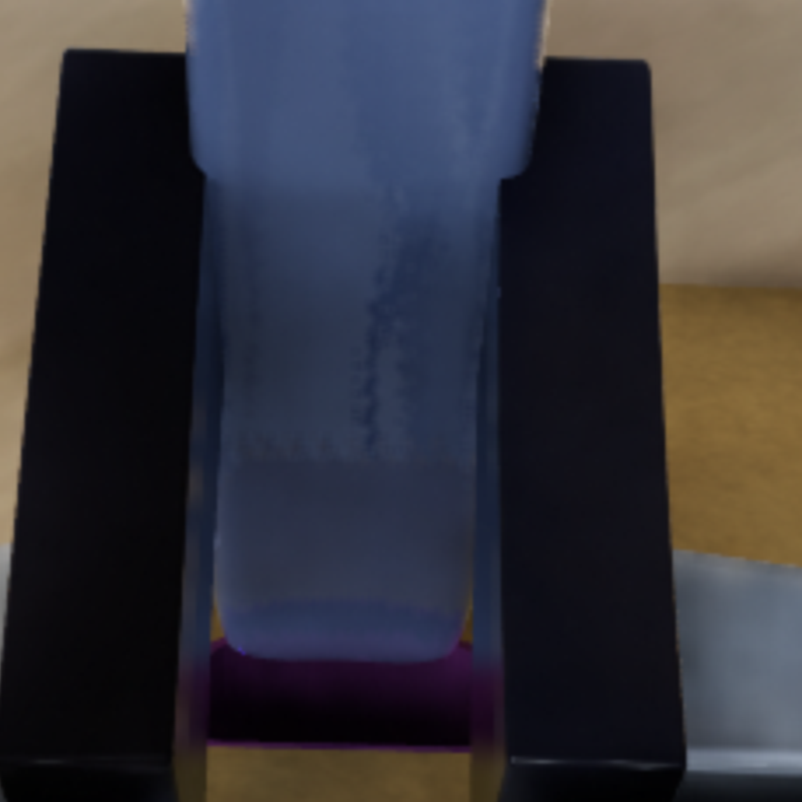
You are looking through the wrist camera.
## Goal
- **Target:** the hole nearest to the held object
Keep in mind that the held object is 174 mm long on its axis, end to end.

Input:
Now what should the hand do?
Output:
Tilt the held object's tail end 14 degrees further from the camera, pivoting on its leading end. Then push it straight in.
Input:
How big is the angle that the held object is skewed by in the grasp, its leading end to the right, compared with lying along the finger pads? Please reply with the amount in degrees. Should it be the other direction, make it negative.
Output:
-1
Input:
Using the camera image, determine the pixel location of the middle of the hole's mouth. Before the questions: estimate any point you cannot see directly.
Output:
(345, 683)
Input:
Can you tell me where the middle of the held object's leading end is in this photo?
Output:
(341, 647)
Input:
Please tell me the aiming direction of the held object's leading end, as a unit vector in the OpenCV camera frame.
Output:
[-0.07, 0.46, 0.88]
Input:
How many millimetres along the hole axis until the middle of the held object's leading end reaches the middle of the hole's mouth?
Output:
2.6 mm
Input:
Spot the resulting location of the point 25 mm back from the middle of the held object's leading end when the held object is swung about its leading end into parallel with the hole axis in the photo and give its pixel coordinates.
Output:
(347, 439)
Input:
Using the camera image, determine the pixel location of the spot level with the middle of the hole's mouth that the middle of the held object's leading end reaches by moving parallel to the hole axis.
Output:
(341, 666)
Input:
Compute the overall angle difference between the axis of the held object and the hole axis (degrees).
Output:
14
